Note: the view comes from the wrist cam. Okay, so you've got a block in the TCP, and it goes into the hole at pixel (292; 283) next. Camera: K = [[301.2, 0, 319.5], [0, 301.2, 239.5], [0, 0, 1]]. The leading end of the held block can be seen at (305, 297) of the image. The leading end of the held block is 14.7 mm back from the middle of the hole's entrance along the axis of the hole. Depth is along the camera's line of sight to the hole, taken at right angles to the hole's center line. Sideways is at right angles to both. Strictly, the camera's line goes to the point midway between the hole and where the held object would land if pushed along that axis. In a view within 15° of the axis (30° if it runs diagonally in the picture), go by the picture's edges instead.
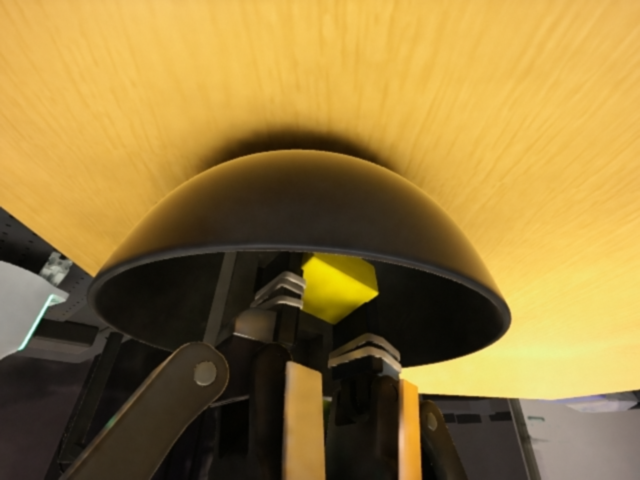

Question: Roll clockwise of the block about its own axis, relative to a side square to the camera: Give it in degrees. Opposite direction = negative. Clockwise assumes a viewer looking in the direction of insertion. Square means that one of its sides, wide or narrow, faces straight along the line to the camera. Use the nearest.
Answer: -35.7
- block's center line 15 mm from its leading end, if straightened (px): (323, 286)
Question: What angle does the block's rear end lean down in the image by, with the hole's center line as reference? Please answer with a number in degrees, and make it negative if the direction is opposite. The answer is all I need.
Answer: -5.0
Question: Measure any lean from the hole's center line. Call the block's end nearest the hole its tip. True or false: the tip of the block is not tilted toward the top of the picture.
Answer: True
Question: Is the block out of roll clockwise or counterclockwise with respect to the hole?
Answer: clockwise
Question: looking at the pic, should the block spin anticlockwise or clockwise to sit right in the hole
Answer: anticlockwise
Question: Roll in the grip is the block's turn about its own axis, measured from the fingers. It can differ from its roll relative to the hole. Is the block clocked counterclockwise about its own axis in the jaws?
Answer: no
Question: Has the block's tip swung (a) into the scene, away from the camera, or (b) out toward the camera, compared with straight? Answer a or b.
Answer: b
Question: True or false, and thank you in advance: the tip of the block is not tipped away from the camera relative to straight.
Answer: True
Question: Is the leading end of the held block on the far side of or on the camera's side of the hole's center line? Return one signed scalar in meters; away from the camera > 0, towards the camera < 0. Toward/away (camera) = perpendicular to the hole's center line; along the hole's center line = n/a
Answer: -0.0083
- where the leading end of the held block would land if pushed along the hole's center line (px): (290, 306)
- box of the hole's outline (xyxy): [252, 253, 325, 311]
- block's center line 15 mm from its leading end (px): (327, 279)
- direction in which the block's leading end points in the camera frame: [-0.61, 0.59, 0.53]
